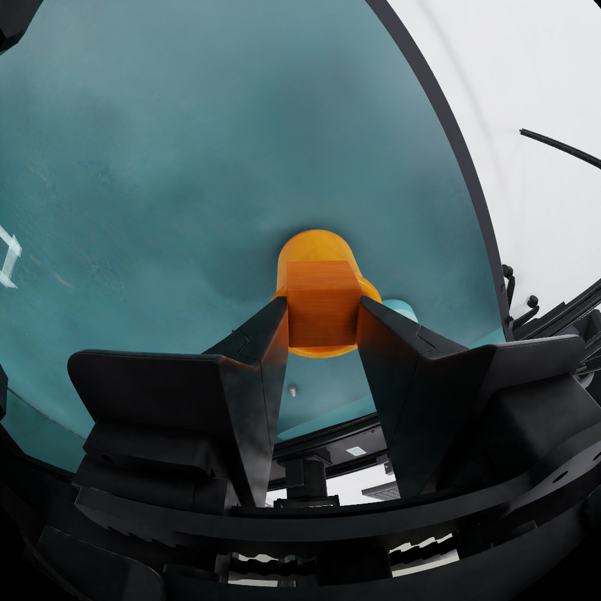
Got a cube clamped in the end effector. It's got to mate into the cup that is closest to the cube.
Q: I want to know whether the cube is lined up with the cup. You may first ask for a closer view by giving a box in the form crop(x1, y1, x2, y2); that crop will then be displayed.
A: crop(190, 30, 510, 350)
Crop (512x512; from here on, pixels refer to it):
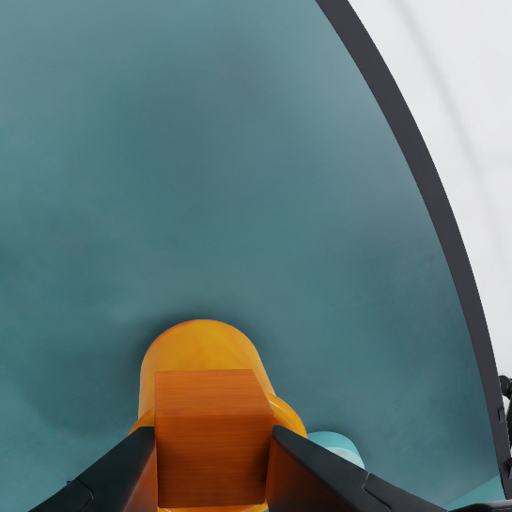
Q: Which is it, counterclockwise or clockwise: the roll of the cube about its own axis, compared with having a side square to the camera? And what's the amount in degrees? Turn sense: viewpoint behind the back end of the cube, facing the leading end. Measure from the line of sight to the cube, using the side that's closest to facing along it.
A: clockwise, 11 degrees
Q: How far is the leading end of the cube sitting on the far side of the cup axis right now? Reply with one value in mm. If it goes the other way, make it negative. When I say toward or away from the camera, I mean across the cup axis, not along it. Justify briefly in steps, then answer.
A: Leading end at (203, 412), cup at (217, 468)
Gap along the axis ≈ 6.4 mm
Pushed straight in, it lands at (201, 398)
Its miss has a component of 70.8 px to the near side
Scale that way ≈ 2.57 px/mm
Offset = 70.8 / 2.57 = 27.5 mm
Answer: -27.5
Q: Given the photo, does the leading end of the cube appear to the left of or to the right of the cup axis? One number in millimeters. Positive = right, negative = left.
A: -1.3
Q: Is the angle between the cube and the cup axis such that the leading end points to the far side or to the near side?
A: far side
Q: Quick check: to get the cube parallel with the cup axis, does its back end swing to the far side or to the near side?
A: far side
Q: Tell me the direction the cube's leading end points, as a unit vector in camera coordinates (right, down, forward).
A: [-0.04, -0.48, 0.88]
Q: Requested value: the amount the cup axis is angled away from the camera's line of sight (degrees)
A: 45 degrees
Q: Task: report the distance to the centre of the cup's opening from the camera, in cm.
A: 14.8 cm
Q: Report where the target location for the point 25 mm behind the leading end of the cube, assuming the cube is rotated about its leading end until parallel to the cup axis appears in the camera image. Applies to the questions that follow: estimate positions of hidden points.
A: (214, 479)
